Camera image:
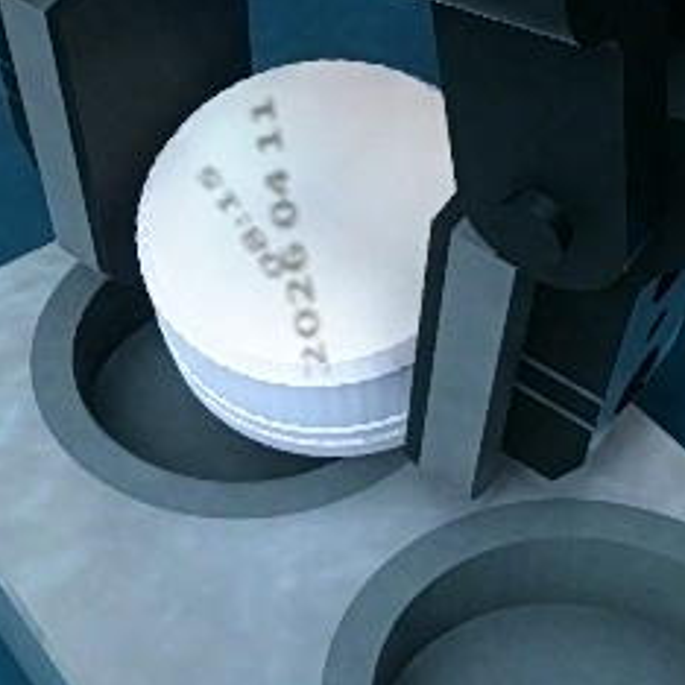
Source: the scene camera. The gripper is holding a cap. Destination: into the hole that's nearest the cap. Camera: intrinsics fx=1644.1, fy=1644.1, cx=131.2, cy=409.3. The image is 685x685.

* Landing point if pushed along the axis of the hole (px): (337, 333)
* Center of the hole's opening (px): (245, 343)
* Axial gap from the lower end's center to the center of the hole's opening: 5 mm
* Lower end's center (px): (337, 295)
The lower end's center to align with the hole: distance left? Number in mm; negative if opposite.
9
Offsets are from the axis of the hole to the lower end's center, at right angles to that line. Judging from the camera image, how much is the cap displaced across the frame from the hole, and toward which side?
9 mm toward the right
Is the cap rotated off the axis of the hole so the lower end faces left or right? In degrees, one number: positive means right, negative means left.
4
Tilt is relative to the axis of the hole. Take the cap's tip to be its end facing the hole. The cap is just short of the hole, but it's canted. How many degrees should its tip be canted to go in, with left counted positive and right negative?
+4°
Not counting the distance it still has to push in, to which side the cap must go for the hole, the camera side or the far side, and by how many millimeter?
To the camera side, 1 mm.
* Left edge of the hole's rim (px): (71, 350)
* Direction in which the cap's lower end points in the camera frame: [0.18, 0.40, 0.90]
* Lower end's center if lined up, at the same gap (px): (243, 305)
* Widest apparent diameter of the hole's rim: 352 px
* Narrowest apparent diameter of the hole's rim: 259 px
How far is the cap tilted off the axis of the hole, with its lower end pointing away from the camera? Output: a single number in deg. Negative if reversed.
16
